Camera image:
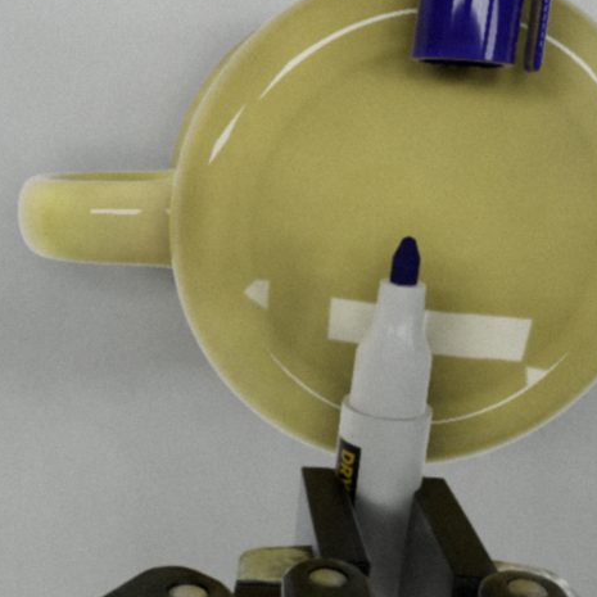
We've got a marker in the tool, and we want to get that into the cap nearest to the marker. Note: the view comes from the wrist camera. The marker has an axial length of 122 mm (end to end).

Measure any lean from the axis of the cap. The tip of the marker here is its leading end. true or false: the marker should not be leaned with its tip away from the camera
false

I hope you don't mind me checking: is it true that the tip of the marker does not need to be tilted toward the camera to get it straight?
Yes

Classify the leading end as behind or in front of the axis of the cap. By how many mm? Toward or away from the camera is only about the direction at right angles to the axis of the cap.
Unclear from this view: somewhere between 9.0 mm in front and 3.0 mm behind. A closer look or another angle would help.

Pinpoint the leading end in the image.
[409, 235]

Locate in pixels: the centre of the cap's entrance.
[461, 63]

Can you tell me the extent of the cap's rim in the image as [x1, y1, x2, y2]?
[418, 58, 504, 67]

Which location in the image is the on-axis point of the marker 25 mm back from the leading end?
[389, 385]

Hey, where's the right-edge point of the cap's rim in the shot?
[505, 66]

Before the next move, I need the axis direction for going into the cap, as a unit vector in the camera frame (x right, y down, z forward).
[0.08, -0.95, -0.29]

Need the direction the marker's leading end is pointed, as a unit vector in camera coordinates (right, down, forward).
[0.07, -0.94, -0.34]

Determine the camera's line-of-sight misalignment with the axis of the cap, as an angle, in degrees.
86.1

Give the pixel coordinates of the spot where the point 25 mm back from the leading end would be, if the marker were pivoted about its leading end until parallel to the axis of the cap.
[389, 387]

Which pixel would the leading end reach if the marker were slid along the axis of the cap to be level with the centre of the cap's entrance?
[433, 58]
